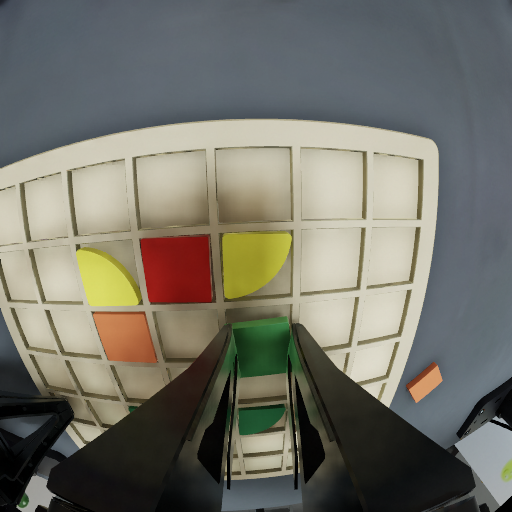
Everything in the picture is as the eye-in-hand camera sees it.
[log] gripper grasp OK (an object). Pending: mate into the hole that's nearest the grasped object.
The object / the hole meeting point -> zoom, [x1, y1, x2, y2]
[190, 290, 310, 410]
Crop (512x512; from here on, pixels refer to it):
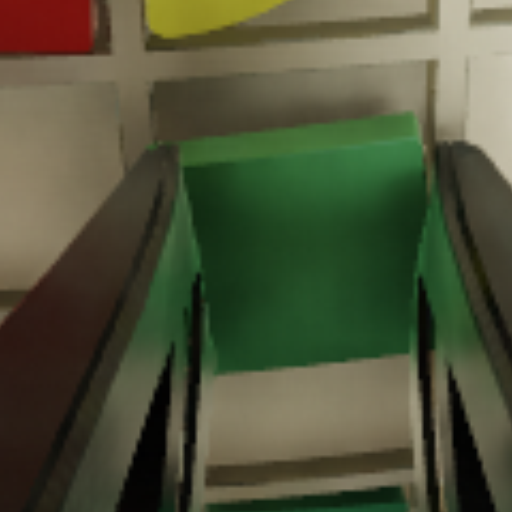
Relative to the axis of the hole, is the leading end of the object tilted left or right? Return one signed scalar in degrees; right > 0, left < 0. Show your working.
Leading end at (298, 238)
10 mm back along its center line: (297, 303)
If it were straight, that would be at (310, 303)
The difference has a component of 12.4 px left
At about 11.41 px/mm, that's 12.4 / 11.41 = 1.1 mm
Its rear end leans asin(1.1 / 10) = 6° that way, so its leading end points right
So: 6
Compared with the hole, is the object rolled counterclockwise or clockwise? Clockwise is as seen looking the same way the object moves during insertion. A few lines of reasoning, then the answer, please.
Across its leading end, its midline runs from (169, 251) to (429, 221)
Matched to the hole, that would run from (167, 238) to (430, 233)
So it's rolled about 7° counterclockwise
So: counterclockwise
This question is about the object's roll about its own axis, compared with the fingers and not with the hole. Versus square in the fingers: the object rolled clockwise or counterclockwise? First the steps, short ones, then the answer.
Across its leading end, its midline runs from (169, 251) to (429, 221)
Square in the fingers, that would run from (167, 237) to (430, 235)
So it's rolled about 8° counterclockwise
So: counterclockwise
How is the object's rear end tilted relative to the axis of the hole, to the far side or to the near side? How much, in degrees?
near side, 2°
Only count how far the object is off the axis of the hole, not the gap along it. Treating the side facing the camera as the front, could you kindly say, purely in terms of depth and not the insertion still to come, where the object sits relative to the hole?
Behind it
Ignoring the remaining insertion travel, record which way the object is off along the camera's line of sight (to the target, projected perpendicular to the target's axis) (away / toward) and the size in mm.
Away, 3.2 mm
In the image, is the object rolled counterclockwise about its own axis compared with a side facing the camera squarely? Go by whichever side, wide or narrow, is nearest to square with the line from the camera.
yes
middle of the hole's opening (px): (297, 191)
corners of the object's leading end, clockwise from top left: (142, 142), (416, 108), (440, 319), (194, 347)
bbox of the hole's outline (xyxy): [148, 60, 436, 304]
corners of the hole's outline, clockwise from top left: (148, 81), (436, 60), (427, 282), (172, 304)
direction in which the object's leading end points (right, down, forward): [0.02, -0.26, 0.96]
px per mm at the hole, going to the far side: 8.4
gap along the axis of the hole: 3.3 mm
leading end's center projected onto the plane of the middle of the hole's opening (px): (294, 218)
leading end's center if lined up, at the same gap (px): (301, 210)
